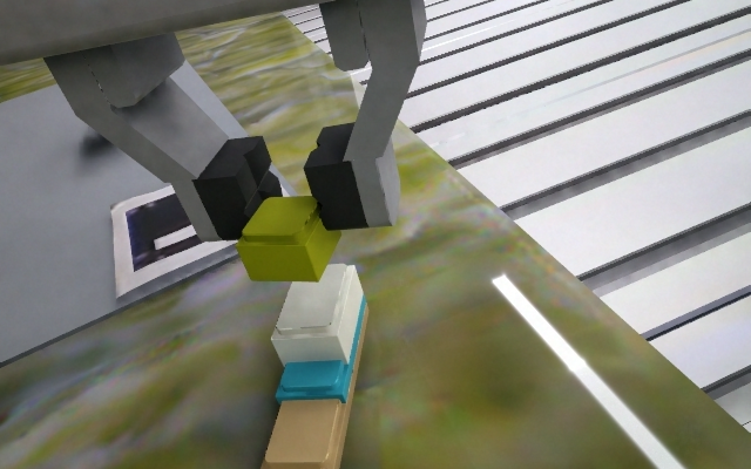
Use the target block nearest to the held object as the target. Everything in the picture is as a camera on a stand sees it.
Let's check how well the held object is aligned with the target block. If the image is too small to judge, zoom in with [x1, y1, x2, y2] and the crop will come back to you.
[180, 180, 390, 390]
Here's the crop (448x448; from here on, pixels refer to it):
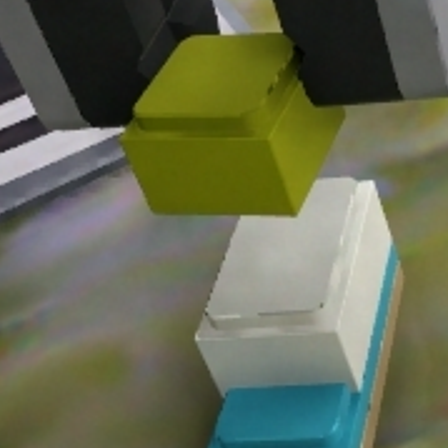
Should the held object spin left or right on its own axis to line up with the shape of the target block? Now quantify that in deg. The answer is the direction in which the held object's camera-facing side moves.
8° right
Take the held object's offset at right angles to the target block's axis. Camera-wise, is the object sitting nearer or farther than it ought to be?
nearer
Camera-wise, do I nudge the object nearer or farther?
farther
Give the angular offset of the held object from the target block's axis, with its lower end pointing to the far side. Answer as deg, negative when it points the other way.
1
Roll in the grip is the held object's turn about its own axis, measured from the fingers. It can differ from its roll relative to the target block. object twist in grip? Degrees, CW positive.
+7°
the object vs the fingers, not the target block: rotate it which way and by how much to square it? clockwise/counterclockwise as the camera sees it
counterclockwise, 7°
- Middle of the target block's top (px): [283, 242]
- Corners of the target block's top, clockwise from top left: [249, 184], [359, 173], [324, 310], [198, 319]
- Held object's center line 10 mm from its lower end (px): [222, 84]
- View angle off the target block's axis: 52°
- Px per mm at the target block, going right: 9.2
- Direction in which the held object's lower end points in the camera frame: [0.21, 0.79, 0.57]
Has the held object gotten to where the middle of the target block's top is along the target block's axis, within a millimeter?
No
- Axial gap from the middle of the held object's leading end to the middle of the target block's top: 13.0 mm
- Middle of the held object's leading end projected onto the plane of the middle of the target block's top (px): [288, 255]
